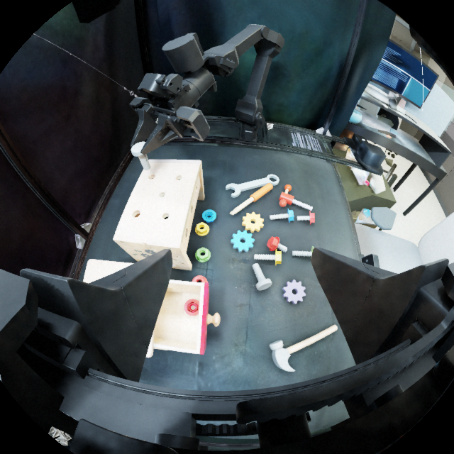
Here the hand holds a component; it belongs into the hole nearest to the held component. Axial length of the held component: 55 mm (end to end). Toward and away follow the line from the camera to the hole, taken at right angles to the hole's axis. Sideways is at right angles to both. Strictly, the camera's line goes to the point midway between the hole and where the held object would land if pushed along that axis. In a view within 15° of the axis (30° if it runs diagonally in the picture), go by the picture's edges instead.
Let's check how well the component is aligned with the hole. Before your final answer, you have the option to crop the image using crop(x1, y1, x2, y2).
crop(90, 110, 190, 210)
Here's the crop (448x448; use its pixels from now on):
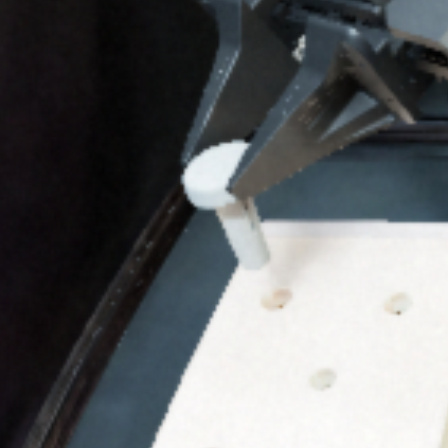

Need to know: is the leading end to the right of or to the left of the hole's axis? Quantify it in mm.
Left, 3 mm

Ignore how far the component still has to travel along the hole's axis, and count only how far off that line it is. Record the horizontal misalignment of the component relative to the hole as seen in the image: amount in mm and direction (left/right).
3 mm left
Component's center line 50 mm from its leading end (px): x=222, y=173
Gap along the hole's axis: 26 mm
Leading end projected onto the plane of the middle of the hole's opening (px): x=271, y=301
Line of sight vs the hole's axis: 50°

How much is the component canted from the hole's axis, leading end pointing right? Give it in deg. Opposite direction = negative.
1
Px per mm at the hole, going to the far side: 1.4
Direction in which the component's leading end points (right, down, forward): [-0.01, 0.50, 0.87]

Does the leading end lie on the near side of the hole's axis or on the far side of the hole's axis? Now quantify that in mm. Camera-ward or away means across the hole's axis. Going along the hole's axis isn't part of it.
Unclear from this view: probably between 7 mm to the near side and 4 mm to the far side. I'd look again from closer, or from another side.
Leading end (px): x=256, y=261
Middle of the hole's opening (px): x=276, y=298
